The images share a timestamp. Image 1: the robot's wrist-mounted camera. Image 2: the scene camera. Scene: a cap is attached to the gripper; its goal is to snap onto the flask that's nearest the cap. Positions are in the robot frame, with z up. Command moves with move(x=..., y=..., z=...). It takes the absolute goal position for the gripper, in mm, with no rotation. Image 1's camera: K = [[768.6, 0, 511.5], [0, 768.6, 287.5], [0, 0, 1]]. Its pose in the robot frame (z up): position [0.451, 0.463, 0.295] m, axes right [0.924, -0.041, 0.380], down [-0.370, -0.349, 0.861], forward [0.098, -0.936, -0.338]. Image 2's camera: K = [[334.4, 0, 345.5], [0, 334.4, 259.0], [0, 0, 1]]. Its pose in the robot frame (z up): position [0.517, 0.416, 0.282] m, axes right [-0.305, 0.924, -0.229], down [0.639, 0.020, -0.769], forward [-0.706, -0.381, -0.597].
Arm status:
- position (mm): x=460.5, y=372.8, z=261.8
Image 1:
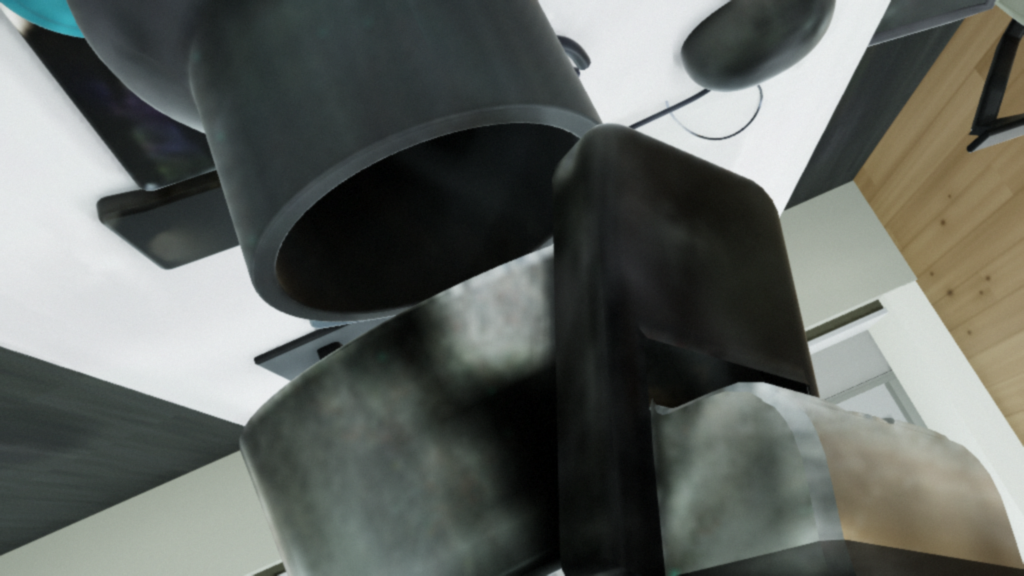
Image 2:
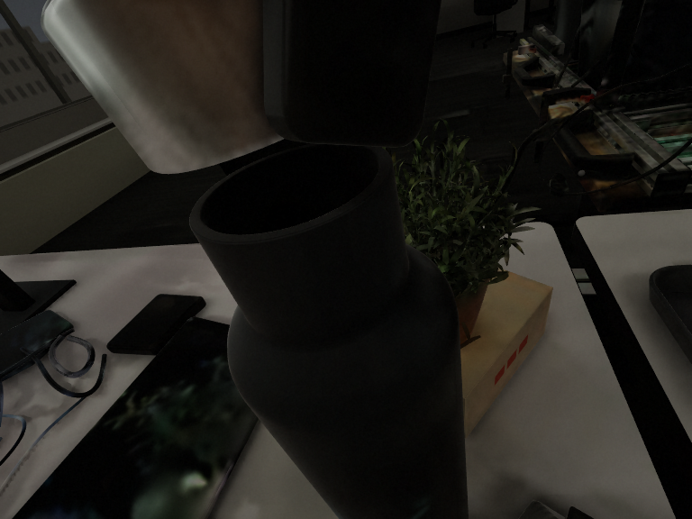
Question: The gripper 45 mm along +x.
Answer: move(x=505.5, y=372.8, z=261.8)
